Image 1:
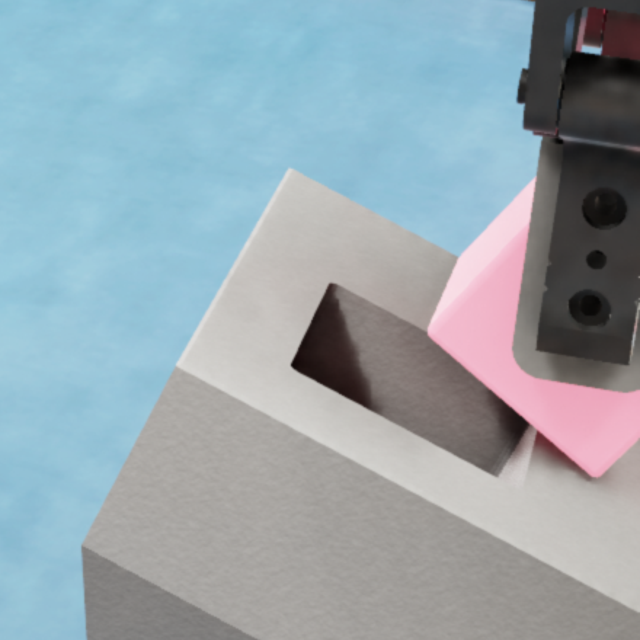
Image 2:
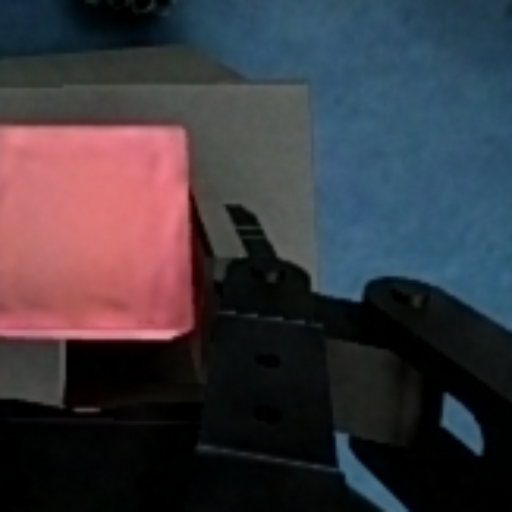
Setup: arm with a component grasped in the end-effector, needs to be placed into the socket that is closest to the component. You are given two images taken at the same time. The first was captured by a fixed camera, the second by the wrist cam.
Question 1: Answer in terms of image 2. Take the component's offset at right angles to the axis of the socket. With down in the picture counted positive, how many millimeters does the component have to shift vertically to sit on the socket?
13.8 mm
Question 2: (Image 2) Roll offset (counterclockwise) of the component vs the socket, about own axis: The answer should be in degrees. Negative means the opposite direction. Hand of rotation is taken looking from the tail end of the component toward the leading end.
-1
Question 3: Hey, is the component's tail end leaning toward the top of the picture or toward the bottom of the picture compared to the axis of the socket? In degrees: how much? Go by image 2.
13 deg up
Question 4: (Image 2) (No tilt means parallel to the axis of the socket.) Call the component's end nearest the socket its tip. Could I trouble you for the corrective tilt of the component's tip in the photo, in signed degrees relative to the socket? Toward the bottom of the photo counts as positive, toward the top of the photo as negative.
-13°
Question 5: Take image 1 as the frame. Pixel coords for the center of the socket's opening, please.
(422, 381)
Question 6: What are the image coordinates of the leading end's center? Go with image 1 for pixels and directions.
(523, 367)
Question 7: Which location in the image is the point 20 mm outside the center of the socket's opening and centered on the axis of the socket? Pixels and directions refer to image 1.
(481, 277)
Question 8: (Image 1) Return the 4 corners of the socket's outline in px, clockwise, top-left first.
(330, 280), (546, 395), (521, 491), (289, 367)
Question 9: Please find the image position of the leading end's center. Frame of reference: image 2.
(87, 252)
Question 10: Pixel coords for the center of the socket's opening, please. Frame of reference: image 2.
(150, 313)
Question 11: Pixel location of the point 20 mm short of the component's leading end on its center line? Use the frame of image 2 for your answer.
(87, 237)
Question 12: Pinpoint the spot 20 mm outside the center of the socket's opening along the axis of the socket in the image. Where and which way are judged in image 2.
(156, 330)
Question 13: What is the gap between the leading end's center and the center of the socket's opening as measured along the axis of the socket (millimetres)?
4.8
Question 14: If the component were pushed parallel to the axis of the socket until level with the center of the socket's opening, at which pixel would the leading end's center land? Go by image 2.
(87, 250)
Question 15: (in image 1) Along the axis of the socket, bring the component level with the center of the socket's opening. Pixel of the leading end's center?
(509, 391)
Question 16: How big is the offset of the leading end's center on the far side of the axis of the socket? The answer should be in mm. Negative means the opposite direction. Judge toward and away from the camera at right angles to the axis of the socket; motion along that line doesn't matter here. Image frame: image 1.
14.8
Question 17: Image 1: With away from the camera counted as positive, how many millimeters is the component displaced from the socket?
14.8 mm
